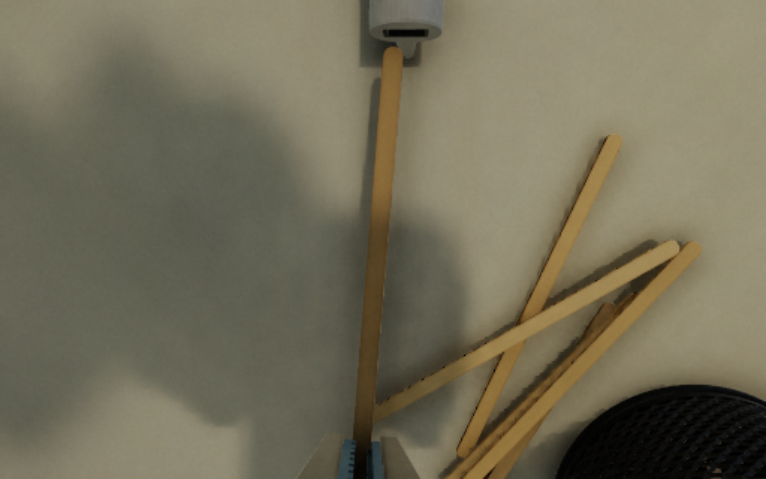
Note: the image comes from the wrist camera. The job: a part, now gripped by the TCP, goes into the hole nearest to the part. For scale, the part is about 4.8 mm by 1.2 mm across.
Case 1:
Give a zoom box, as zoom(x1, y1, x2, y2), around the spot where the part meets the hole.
zoom(310, 0, 470, 160)
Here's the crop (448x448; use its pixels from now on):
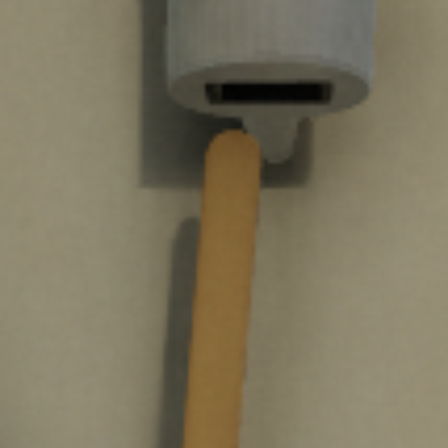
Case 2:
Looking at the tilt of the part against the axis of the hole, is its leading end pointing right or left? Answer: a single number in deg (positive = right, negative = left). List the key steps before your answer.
Leading end at (236, 132)
20 mm back along its center line: (216, 372)
If it were straight, that would be at (231, 375)
The difference has a component of 14.9 px left
At about 11.58 px/mm, that's 14.9 / 11.58 = 1.3 mm
Its tail end leans asin(1.3 / 20) = 4° that way, so its leading end points right
=> +4
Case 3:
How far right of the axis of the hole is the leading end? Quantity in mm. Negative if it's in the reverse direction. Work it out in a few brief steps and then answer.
Leading end at (236, 132), hole at (269, 92)
Gap along the axis ≈ 3.0 mm
Pushed straight in, it lands at (237, 94)
Its miss has a component of 32.0 px left
Scale that way ≈ 11.96 px/mm
Offset = 32.0 / 11.96 = 2.7 mm
=> -2.7
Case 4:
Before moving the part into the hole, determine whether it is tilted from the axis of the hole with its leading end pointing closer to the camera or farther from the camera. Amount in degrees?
farther, 4°
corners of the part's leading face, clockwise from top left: (208, 129), (262, 130), (263, 135), (210, 134)
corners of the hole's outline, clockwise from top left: (214, 83), (322, 83), (320, 101), (218, 101)
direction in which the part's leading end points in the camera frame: [0.08, -0.99, -0.09]
